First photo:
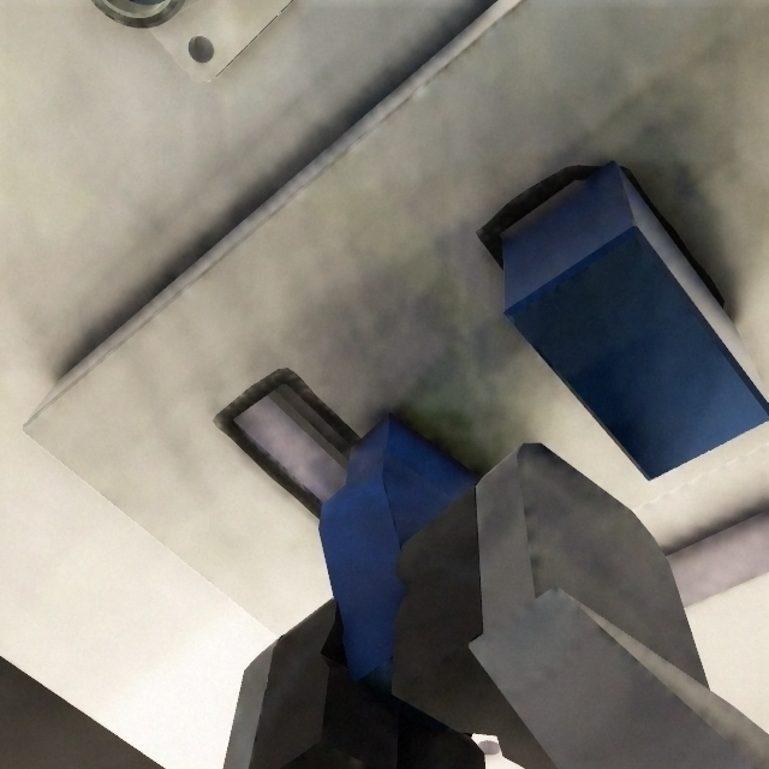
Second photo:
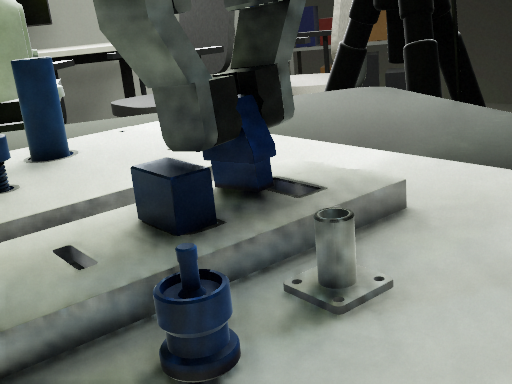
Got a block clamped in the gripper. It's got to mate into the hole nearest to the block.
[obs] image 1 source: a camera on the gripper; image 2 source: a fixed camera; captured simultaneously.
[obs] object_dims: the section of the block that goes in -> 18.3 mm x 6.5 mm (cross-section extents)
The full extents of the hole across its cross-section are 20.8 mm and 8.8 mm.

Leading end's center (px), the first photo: x=435, y=476
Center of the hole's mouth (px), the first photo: x=322, y=464
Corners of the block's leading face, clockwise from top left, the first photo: x=350, y=448, x=390, y=412, x=516, y=503, x=475, y=534
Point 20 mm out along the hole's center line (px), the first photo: x=283, y=602
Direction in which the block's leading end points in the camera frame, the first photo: [0.06, -0.56, 0.82]
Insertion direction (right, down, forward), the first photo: [0.12, -0.55, 0.83]
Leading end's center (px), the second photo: x=243, y=186
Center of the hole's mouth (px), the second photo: x=286, y=186
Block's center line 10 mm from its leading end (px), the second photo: x=238, y=153
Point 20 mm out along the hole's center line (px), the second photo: x=280, y=118
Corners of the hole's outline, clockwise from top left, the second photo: x=253, y=184, x=275, y=177, x=322, y=188, x=299, y=196
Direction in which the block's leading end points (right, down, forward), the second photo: [0.15, 0.95, 0.27]
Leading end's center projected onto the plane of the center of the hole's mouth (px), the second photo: x=244, y=189
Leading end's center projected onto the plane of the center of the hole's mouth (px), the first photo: x=435, y=470
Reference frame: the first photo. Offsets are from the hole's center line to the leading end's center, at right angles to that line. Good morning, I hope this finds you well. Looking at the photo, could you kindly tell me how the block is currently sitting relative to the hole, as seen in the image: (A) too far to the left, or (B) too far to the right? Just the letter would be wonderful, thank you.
B
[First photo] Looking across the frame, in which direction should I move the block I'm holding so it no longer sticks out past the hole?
To the left.
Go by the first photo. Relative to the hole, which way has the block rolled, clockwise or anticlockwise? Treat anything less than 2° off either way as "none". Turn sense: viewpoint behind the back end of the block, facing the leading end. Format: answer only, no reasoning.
Anticlockwise
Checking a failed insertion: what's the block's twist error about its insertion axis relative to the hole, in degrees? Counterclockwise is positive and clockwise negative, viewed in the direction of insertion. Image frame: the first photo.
9°
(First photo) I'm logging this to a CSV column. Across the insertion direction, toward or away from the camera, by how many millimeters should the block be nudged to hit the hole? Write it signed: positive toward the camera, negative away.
-2.2
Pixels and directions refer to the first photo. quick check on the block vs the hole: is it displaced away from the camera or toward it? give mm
toward the camera, 2.2 mm
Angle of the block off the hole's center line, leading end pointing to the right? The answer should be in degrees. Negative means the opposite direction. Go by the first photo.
-3
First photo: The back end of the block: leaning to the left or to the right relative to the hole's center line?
Right
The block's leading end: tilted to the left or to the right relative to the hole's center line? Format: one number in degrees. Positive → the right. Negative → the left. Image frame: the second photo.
3
